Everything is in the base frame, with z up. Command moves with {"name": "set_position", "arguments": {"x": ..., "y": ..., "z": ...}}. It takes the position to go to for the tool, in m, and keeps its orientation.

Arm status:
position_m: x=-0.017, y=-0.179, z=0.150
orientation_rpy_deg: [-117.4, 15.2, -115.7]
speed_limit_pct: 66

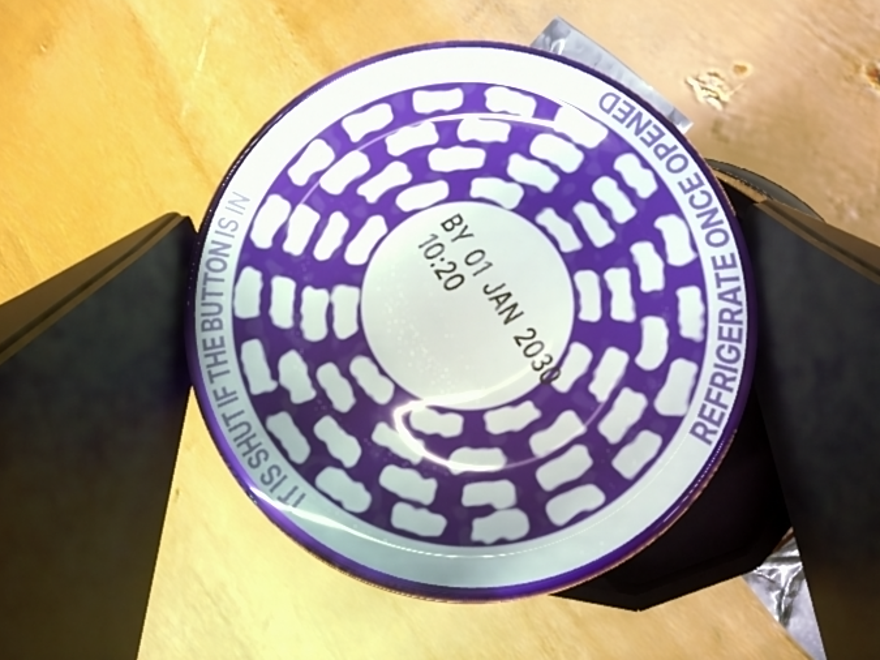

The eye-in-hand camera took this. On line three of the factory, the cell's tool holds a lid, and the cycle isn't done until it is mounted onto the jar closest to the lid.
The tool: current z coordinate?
0.150
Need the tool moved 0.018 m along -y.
{"name": "set_position", "arguments": {"x": -0.017, "y": -0.197, "z": 0.150}}
